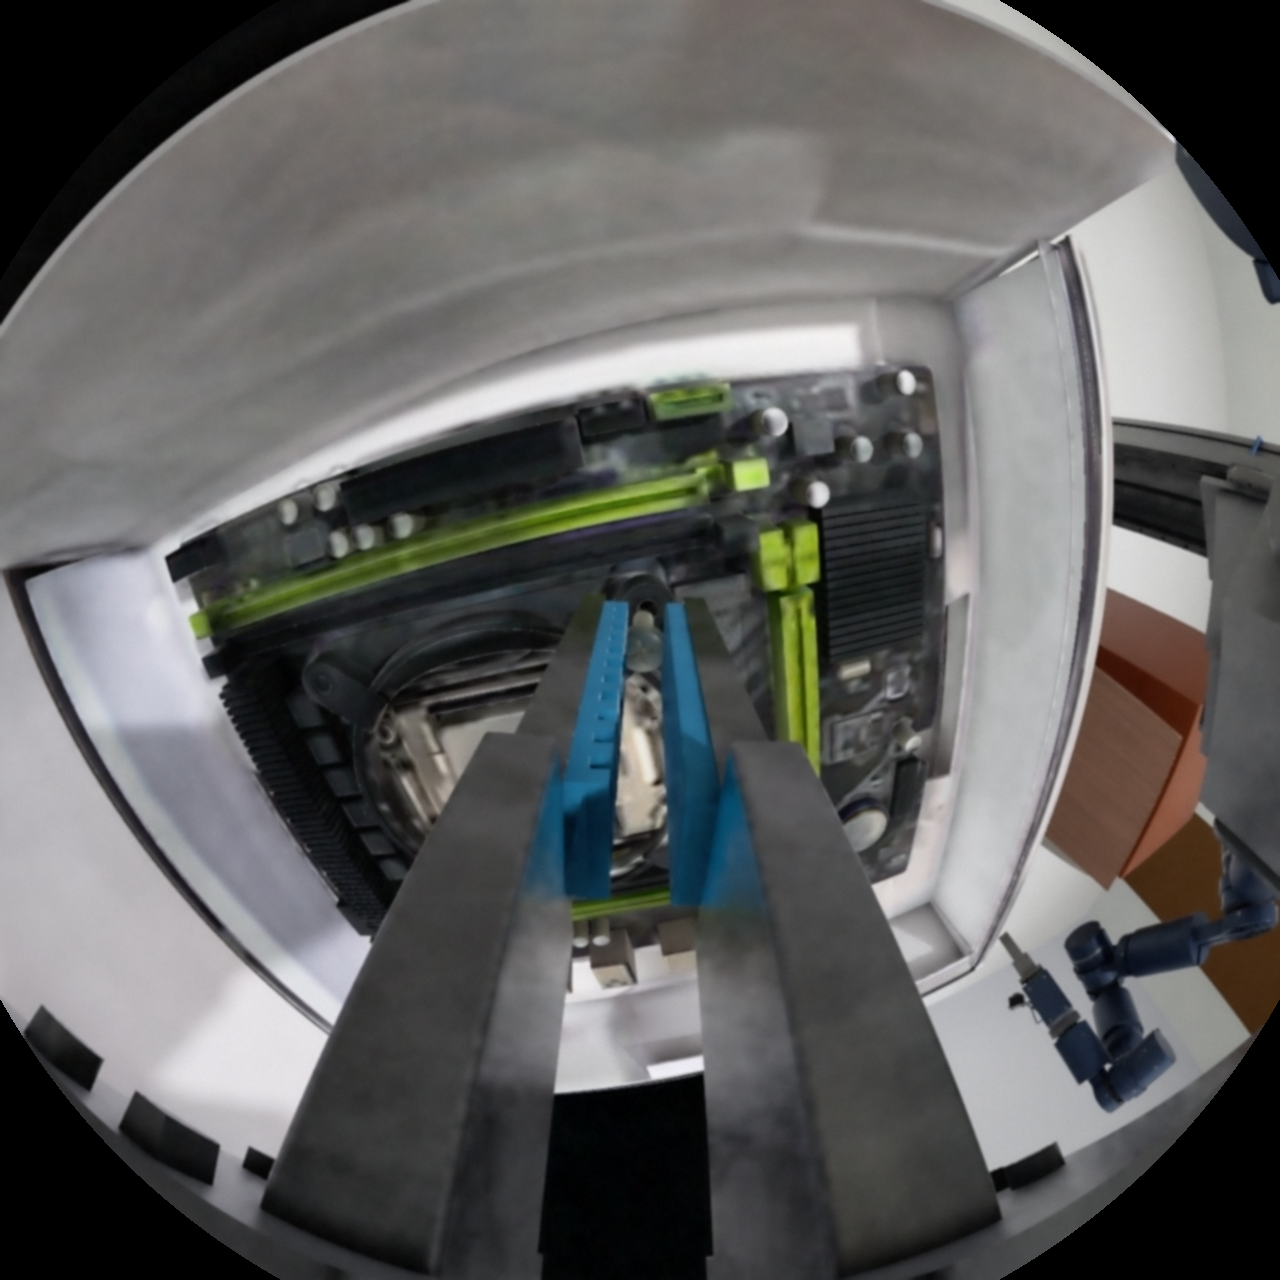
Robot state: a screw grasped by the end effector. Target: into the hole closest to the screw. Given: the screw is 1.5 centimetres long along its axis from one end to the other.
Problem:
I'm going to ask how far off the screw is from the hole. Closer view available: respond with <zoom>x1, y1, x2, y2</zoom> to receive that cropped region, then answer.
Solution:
<zoom>590, 560, 690, 660</zoom>
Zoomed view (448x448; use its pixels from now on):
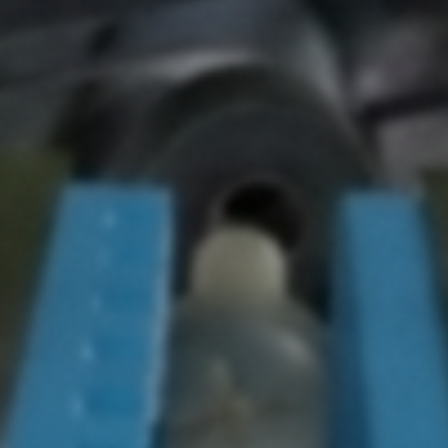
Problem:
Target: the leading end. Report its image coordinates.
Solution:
[238, 266]
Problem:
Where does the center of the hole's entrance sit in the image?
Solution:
[259, 223]
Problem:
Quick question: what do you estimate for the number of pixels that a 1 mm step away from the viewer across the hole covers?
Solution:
20.2
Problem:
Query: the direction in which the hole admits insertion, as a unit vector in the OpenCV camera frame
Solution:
[-0.10, -0.38, 0.92]
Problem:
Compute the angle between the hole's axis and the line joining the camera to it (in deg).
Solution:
20 deg
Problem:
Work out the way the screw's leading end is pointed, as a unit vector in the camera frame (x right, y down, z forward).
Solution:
[0.02, -0.41, 0.91]
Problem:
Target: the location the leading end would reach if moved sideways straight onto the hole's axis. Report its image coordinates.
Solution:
[275, 265]
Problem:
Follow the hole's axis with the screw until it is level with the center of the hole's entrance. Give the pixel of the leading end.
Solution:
[224, 223]
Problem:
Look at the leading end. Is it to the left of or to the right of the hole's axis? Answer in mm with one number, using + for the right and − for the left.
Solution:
-1.5
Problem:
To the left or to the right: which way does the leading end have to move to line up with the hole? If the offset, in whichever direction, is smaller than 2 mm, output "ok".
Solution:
ok
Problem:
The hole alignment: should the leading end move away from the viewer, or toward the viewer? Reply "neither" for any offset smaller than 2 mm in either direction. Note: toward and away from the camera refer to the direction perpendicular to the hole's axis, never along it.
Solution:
neither
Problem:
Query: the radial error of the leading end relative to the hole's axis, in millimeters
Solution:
1.6 mm
